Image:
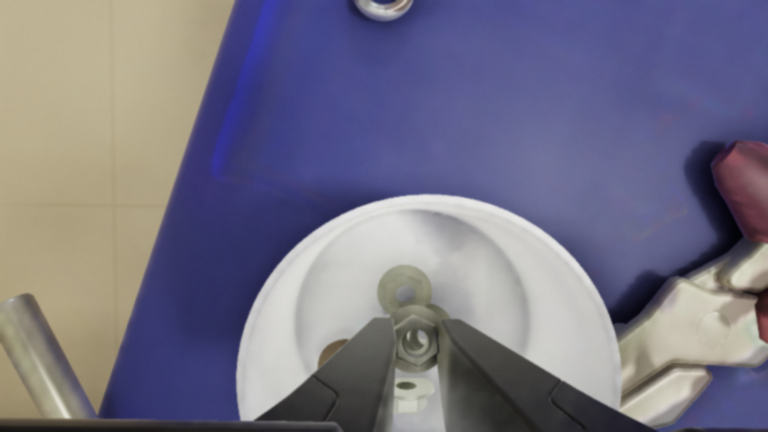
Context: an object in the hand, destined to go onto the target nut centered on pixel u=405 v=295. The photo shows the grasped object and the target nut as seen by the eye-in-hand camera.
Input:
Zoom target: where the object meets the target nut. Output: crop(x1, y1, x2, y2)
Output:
crop(350, 260, 490, 400)
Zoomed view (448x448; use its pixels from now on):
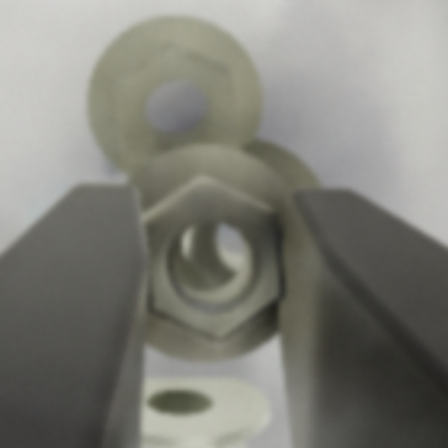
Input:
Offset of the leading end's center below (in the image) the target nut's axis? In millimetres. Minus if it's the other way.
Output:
5.2
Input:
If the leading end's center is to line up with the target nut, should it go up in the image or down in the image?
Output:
up
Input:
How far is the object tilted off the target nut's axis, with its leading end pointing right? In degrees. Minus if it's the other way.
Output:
-1
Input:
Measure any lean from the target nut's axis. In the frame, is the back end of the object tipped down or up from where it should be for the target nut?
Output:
up
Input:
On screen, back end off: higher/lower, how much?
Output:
Higher, 9°
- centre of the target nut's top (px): [179, 114]
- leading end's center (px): [204, 251]
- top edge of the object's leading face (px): [203, 143]
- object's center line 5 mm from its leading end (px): [211, 262]
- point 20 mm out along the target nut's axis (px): [198, 178]
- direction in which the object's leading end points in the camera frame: [-0.03, 0.10, 0.99]
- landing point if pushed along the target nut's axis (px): [185, 181]
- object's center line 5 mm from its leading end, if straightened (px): [210, 274]
